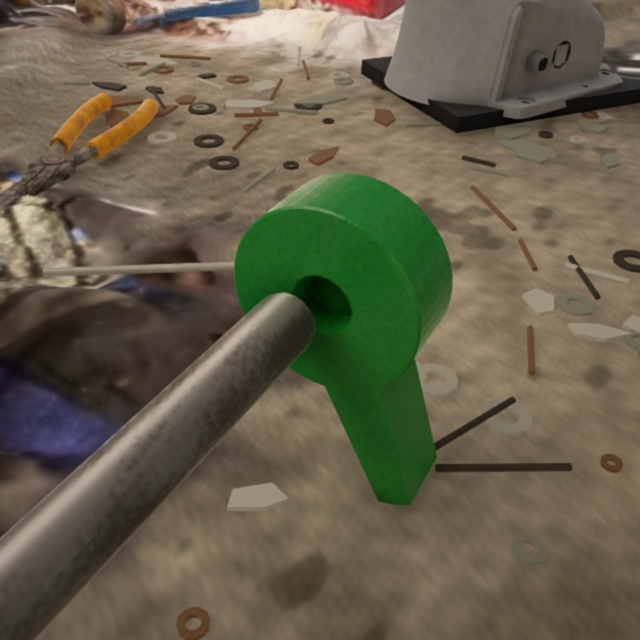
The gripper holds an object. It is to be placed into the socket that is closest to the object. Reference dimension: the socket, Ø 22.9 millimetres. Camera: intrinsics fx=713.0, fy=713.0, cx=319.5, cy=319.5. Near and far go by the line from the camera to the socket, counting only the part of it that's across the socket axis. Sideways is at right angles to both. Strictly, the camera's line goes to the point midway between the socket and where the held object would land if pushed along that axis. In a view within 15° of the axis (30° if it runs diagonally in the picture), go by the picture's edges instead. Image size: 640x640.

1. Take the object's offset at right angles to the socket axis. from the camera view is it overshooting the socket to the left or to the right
to the left
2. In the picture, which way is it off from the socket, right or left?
left
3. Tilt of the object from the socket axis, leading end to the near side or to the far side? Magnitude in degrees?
near side, 1 degree
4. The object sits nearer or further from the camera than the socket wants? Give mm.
Further, 9 mm.
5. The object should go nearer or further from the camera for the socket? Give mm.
Nearer, 9 mm.
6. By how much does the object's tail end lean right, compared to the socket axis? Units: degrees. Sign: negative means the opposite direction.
0
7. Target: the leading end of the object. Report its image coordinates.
(290, 317)
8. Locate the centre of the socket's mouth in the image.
(321, 305)
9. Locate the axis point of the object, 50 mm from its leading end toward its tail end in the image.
(201, 406)
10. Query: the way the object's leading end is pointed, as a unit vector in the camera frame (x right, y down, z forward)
[0.49, -0.52, 0.70]
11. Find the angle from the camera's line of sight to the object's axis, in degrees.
47 degrees
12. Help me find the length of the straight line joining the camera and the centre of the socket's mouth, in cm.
24.1 cm
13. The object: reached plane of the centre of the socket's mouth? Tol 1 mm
no
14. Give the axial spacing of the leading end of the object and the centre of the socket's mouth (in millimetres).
6 mm
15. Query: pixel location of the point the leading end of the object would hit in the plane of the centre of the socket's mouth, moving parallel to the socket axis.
(298, 309)
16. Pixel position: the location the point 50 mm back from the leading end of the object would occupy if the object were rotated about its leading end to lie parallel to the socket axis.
(203, 404)
